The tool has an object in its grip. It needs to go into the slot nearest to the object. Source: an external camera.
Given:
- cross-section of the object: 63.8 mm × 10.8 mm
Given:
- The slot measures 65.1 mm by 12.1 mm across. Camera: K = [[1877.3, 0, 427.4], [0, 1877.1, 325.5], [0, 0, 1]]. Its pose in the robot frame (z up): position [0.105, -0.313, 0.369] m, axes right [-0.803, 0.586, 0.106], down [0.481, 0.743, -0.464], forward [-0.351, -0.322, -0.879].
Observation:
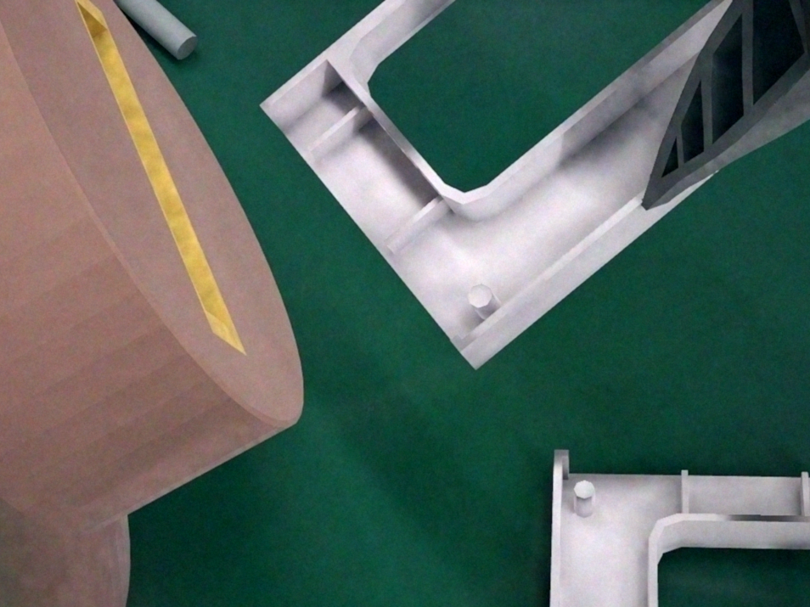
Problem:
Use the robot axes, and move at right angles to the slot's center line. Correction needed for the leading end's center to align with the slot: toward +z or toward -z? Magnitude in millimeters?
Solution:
+z, 27.7 mm

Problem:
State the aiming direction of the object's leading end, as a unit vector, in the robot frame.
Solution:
[0.92, 0.01, -0.40]

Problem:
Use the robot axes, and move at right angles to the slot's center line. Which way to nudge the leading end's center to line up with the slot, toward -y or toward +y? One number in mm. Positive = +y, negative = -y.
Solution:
-18.7

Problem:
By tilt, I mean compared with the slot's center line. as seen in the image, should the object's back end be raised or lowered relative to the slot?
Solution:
it should be lowered.

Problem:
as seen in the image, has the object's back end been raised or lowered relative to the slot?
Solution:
it's been raised.

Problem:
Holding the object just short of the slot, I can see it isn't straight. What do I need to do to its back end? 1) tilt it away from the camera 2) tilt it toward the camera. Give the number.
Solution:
2

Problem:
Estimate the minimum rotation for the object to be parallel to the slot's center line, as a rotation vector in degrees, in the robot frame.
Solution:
[-5, 3, -11]

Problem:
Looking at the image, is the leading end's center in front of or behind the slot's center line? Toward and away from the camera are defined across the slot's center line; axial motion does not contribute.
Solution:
behind

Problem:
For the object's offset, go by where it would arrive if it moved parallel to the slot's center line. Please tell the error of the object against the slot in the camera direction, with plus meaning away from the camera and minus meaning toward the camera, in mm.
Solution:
+18.9 mm

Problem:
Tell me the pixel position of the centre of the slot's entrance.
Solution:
[153, 162]

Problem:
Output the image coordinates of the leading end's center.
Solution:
[365, 234]

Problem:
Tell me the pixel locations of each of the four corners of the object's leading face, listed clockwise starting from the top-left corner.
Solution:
[259, 105], [279, 128], [475, 370], [459, 352]

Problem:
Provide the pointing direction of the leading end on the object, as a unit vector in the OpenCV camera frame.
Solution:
[-0.77, 0.64, 0.02]

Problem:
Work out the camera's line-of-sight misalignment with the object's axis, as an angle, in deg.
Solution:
89°

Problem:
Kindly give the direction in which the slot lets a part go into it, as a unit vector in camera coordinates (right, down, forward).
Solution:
[-0.87, 0.47, 0.14]

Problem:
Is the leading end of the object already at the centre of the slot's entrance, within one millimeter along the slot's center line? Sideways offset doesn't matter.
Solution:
no

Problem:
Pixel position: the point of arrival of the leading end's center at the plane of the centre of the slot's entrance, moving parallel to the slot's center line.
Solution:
[256, 294]

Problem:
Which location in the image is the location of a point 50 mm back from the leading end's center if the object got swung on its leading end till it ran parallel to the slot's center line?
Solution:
[609, 98]
